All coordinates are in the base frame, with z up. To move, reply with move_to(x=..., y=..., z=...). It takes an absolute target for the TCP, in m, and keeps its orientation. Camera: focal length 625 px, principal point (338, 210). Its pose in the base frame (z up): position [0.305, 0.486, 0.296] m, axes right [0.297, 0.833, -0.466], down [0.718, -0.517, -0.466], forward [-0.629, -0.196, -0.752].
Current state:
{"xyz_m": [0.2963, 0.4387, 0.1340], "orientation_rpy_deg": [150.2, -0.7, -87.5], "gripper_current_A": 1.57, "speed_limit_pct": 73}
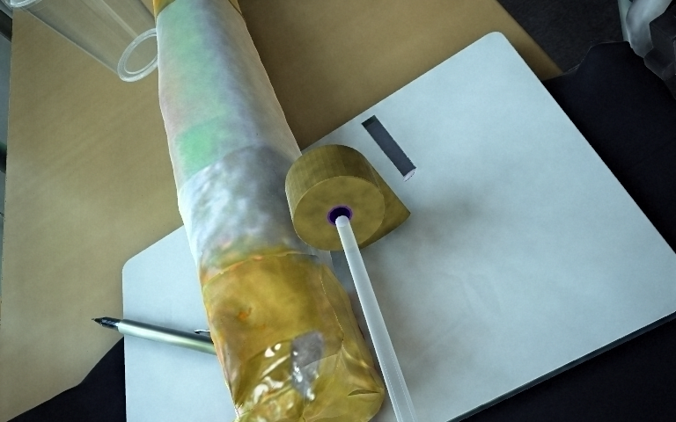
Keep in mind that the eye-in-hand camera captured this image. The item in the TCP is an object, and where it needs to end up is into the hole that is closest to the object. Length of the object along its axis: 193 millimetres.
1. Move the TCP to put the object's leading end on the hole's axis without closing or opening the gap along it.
move_to(x=0.2970, y=0.4374, z=0.1307)

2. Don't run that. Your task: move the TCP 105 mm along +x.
move_to(x=0.4013, y=0.4387, z=0.1340)
